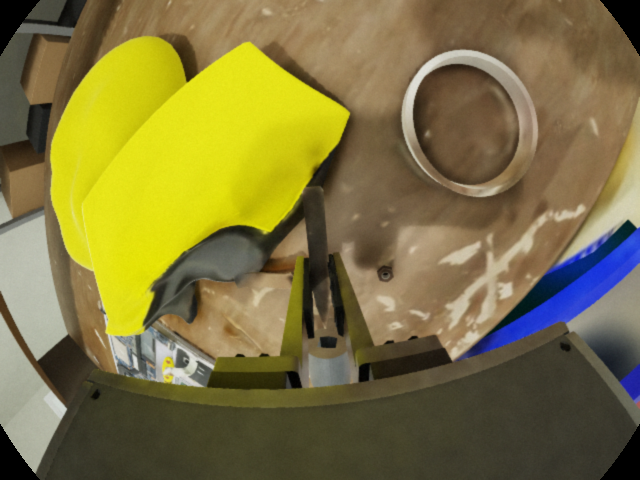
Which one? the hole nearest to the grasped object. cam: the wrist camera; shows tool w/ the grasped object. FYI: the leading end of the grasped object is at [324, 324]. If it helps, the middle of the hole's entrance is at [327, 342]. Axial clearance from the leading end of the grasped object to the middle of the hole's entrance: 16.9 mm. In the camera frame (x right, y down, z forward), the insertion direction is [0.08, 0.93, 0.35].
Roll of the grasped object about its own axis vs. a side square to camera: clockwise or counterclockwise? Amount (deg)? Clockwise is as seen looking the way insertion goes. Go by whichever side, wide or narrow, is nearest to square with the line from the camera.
Hard to tell from this view: somewhere between 23 degrees clockwise and 6 degrees counterclockwise. A closer look or another angle would help.
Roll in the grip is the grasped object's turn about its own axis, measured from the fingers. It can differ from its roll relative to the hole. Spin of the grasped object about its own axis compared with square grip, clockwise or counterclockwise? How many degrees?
Unclear from this view: probably between 12 degrees clockwise and 17 degrees counterclockwise. A closer look or another angle would help.
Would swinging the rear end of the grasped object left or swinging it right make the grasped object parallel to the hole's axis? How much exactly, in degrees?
0 degrees
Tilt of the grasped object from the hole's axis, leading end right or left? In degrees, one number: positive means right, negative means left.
0
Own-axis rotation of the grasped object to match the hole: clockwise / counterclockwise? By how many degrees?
Hard to tell from this view: somewhere between 19 degrees clockwise and 10 degrees counterclockwise. I'd look again from closer, or from another side.
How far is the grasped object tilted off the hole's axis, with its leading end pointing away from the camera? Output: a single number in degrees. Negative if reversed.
+16
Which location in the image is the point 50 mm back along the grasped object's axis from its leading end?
[320, 276]
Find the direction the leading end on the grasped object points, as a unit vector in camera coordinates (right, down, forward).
[0.07, 0.80, 0.60]
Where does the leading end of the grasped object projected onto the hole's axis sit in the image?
[326, 325]
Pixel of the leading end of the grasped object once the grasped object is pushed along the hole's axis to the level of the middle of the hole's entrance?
[326, 340]
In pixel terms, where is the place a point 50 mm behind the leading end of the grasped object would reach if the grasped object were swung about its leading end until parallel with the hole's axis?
[319, 263]
